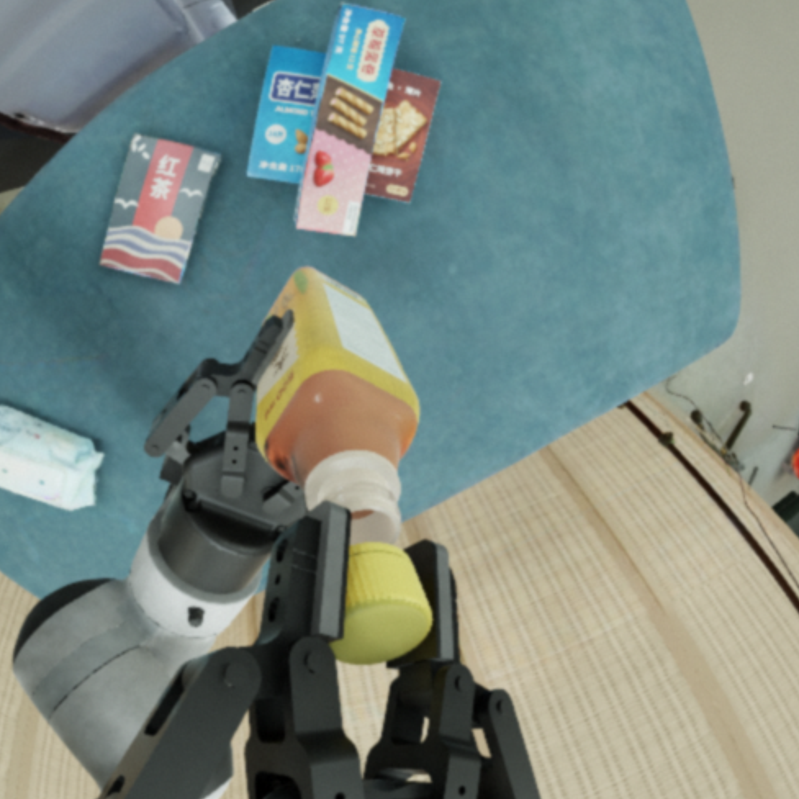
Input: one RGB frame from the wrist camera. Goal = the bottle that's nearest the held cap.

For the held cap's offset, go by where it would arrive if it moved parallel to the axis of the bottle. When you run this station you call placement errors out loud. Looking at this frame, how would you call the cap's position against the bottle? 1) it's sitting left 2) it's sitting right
1
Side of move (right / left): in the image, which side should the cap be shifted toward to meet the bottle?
Right
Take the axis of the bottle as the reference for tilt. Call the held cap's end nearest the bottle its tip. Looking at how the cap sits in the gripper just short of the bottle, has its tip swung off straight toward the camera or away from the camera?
Its tip has swung 4° away from the camera.
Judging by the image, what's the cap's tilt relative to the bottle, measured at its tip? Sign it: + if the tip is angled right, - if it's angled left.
-4°
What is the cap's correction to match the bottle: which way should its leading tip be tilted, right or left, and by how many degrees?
Right, 4 degrees
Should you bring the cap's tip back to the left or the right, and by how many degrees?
The right, 4°
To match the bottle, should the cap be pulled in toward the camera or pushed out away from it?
Pulled in
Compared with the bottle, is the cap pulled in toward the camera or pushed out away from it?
Pushed out
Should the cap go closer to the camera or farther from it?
Closer
